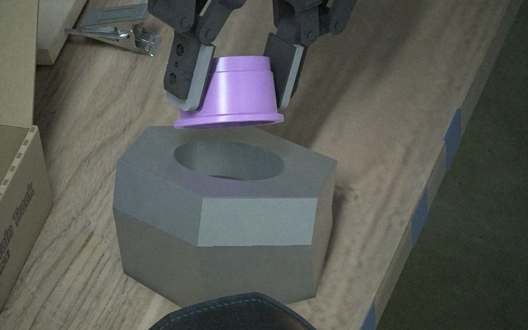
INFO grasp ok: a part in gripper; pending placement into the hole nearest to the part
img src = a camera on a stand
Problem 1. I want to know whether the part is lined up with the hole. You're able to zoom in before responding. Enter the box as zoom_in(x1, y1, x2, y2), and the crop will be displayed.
zoom_in(140, 20, 350, 230)
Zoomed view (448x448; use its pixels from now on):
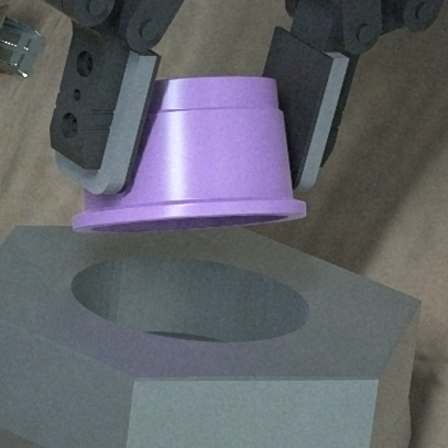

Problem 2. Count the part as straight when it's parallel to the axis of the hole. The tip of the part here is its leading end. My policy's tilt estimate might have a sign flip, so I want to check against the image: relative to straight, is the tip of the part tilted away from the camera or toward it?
The tip is tilted toward the camera.

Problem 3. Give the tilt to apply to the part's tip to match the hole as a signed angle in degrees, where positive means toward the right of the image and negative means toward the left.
-11°

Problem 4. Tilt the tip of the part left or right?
Left

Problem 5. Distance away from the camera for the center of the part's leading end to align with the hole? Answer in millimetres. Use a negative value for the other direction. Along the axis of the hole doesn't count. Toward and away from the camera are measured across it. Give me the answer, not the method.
-2

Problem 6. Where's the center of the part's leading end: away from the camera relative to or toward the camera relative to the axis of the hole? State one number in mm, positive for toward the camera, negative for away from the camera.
-2
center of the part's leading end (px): [189, 223]
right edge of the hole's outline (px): [310, 313]
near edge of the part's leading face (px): [181, 217]
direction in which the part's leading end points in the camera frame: [0.06, 1.00, -0.03]
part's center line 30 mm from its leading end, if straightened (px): [203, 108]
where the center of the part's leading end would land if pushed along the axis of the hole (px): [181, 294]
